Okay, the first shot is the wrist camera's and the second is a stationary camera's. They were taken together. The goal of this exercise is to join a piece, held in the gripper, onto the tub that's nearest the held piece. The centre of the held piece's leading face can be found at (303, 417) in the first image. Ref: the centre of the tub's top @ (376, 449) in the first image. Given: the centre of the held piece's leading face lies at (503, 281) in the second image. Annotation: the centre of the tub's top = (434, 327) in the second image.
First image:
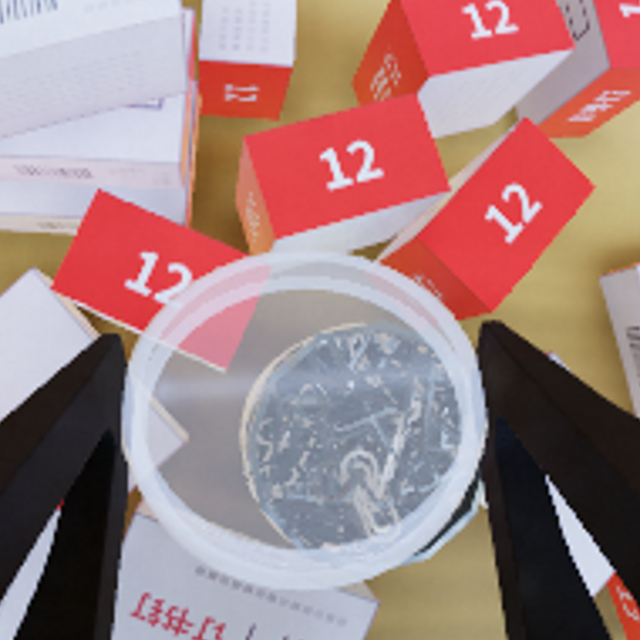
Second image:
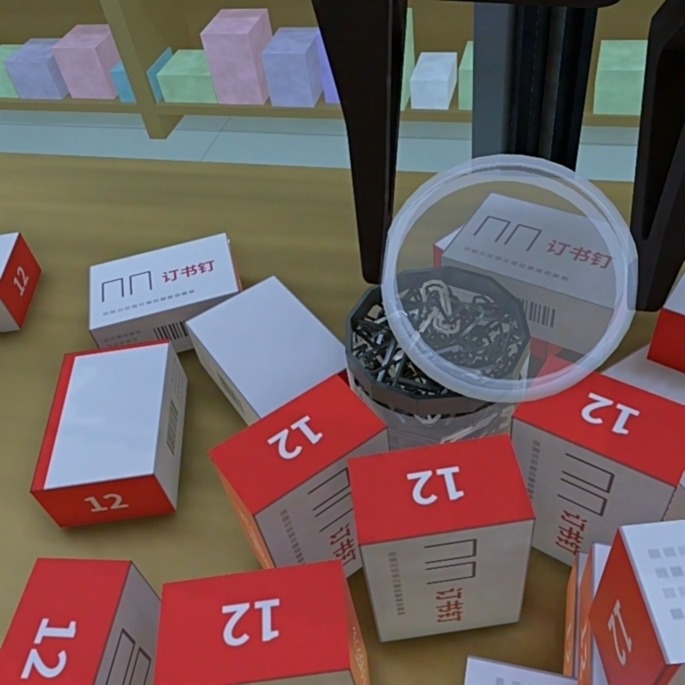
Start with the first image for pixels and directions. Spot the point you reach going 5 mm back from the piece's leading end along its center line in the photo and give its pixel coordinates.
(303, 402)
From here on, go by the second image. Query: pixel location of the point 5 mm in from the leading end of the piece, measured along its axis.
(506, 274)
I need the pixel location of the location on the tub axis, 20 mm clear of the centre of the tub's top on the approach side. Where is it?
(432, 270)
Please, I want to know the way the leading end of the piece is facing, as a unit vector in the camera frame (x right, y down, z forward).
[0.09, 0.22, 0.97]
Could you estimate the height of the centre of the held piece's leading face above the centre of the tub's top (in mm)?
24.1
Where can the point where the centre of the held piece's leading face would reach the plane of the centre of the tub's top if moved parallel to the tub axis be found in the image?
(498, 352)
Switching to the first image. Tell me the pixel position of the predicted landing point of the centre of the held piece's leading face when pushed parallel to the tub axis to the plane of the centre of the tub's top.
(288, 410)
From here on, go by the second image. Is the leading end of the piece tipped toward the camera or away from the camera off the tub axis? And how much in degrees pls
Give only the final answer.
30 degrees away
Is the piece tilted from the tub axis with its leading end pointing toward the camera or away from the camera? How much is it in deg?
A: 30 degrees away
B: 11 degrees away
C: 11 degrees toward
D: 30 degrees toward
A
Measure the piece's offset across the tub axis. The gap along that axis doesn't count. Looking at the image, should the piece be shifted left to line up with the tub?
Yes
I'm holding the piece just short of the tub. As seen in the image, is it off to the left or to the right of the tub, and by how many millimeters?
To the right, 16.4 mm
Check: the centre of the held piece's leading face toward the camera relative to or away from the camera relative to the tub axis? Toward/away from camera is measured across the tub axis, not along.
Toward
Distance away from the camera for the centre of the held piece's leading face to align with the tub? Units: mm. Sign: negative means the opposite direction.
8.8
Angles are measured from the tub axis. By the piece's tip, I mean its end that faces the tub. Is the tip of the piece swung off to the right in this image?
No.
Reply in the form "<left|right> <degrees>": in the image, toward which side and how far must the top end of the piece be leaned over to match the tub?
left 4
